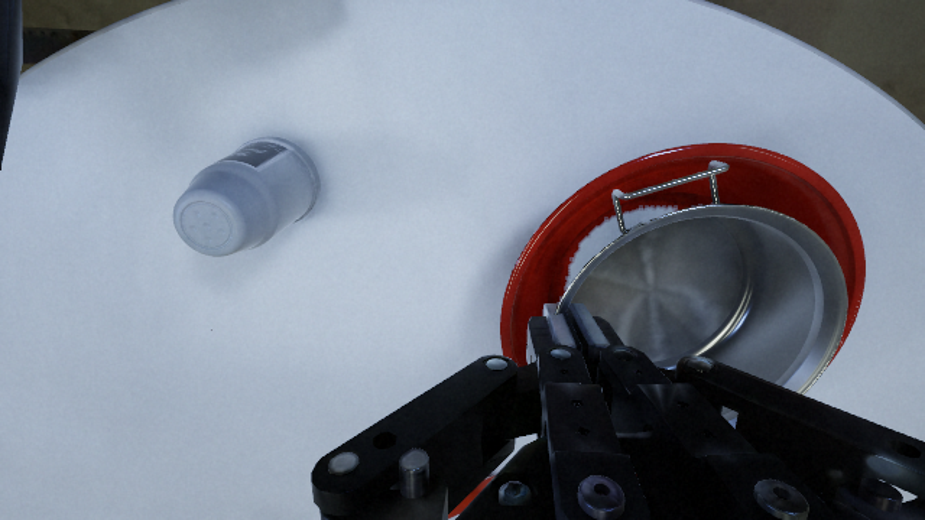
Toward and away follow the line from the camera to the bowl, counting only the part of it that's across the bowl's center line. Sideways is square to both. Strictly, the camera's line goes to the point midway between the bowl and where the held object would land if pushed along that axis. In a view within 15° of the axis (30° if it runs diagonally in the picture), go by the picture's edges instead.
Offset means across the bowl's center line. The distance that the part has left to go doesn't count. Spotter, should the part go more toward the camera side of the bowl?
No
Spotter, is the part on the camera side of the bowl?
Yes
